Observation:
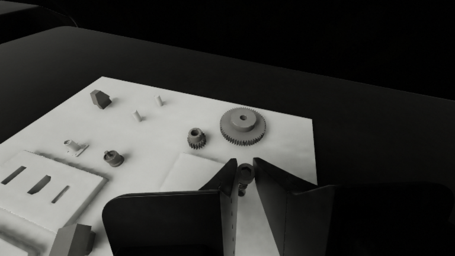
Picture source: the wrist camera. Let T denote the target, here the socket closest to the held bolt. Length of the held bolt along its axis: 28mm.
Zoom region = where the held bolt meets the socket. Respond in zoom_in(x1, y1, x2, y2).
zoom_in(190, 130, 290, 230)
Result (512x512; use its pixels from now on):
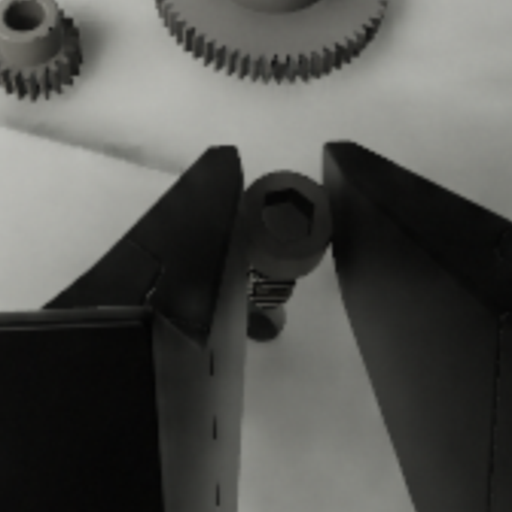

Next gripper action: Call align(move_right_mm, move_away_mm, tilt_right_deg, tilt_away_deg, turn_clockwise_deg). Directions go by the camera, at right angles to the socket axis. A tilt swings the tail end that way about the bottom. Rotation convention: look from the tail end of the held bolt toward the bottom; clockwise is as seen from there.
align(0.2, 1.5, 0, 0, 0)

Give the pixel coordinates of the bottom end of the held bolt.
(268, 282)

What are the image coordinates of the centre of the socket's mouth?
(261, 315)

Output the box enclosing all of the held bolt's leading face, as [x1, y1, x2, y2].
[243, 257, 293, 308]

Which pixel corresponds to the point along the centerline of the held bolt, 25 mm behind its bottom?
(285, 222)

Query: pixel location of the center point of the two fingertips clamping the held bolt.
(272, 180)

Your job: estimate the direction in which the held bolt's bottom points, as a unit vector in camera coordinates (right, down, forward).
[-0.01, 0.63, 0.78]

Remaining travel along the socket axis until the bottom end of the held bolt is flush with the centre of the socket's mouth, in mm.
22.4 mm

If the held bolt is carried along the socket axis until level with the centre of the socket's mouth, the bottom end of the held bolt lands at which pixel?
(258, 322)

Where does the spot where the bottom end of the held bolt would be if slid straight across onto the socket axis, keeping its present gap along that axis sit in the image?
(271, 273)

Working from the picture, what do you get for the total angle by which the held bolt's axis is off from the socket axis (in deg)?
1 degree
